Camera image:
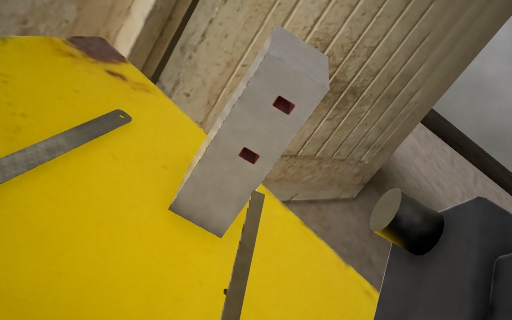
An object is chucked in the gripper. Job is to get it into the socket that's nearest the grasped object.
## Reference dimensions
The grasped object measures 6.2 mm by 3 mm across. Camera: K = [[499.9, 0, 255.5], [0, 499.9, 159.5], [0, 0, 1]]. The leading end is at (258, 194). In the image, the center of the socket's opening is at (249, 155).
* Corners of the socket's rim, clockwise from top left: (244, 146), (259, 155), (253, 164), (238, 155)
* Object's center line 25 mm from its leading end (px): (250, 230)
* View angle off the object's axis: 38°
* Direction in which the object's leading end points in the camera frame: [0.14, -0.54, 0.83]
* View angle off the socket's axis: 29°
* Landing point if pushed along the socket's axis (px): (265, 158)
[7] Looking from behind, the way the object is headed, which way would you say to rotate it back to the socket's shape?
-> Clockwise.
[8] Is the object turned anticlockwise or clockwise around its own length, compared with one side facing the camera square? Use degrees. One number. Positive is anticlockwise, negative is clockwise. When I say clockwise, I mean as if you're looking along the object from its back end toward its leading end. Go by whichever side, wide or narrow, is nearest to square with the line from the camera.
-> -11
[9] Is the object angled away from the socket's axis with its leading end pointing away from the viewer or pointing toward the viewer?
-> Toward
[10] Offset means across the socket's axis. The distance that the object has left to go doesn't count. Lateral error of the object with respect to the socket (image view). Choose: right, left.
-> Right
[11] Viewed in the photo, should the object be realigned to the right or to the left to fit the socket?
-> Left
